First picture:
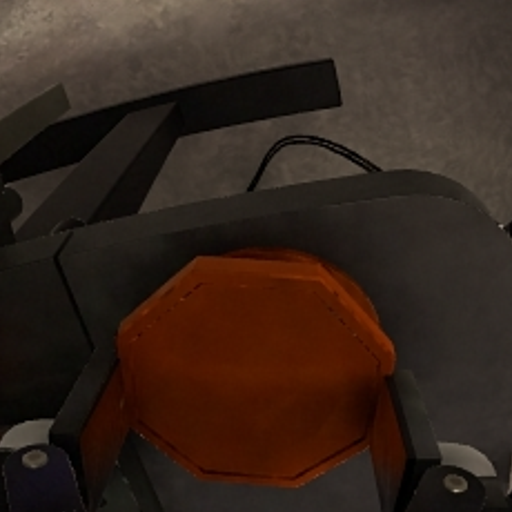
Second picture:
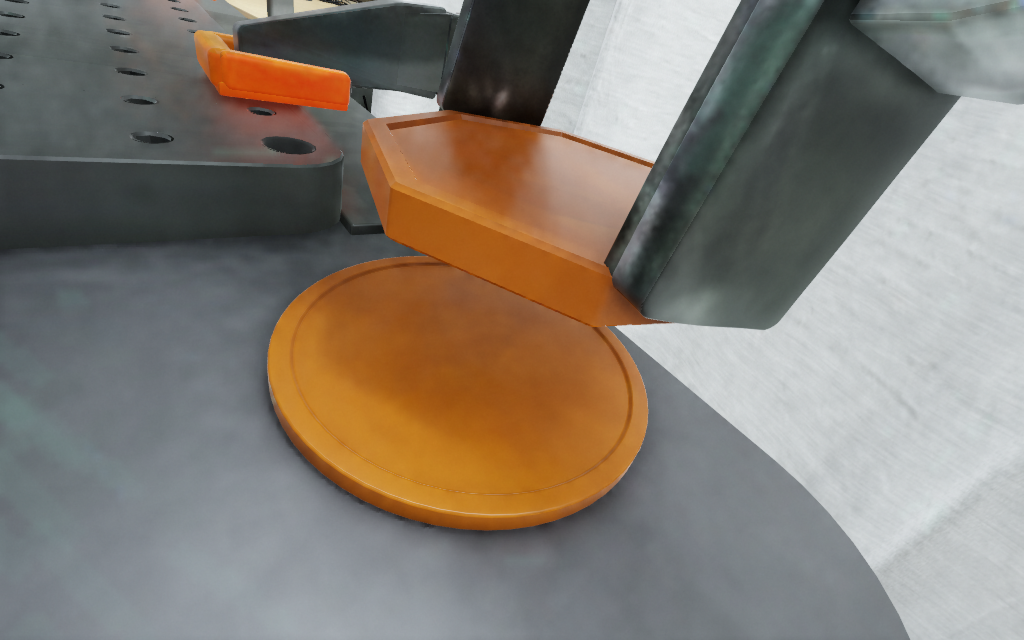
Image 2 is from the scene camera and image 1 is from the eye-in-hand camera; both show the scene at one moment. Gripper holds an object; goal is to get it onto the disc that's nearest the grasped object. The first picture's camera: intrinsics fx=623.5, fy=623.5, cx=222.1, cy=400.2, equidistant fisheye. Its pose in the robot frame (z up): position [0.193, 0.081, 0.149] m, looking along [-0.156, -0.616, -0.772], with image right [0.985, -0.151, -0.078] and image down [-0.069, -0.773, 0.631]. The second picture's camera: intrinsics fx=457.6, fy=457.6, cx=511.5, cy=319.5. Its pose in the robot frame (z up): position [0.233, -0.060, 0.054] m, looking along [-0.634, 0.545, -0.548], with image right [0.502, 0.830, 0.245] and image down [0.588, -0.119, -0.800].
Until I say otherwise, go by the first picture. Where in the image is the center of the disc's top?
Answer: (268, 357)
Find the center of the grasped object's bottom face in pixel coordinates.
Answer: (254, 375)
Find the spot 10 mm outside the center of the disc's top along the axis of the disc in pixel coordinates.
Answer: (267, 378)
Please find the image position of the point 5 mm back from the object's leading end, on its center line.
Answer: (252, 388)
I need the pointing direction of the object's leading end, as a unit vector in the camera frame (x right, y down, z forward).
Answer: [0.09, -0.63, 0.77]
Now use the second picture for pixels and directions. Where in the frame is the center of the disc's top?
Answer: (473, 346)
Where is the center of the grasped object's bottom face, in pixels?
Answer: (564, 213)
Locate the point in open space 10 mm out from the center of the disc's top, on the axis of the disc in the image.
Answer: (485, 300)
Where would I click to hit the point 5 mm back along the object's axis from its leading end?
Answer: (573, 184)
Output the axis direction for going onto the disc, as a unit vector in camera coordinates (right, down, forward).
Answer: [-0.24, 0.80, 0.55]
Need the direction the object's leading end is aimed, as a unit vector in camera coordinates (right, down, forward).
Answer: [-0.24, 0.81, 0.54]
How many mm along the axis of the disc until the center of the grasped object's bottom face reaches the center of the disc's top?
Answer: 25.2 mm
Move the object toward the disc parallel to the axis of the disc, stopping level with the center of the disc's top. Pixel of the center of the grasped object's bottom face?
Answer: (525, 331)
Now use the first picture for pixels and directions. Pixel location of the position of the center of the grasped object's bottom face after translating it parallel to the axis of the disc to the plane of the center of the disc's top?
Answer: (257, 320)
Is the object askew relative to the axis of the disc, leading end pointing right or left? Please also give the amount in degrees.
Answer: 1° right
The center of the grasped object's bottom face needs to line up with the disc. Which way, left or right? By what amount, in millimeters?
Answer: 3.5 mm right
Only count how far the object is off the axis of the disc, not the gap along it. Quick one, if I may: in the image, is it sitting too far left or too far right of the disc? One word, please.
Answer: left
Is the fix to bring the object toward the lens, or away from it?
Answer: Away from the lens, 12.2 mm.
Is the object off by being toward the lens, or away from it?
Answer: Toward the lens, 12.2 mm.
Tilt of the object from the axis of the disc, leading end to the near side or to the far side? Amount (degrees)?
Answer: 0°
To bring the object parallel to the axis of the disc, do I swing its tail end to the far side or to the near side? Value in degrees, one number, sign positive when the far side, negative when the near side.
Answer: 0
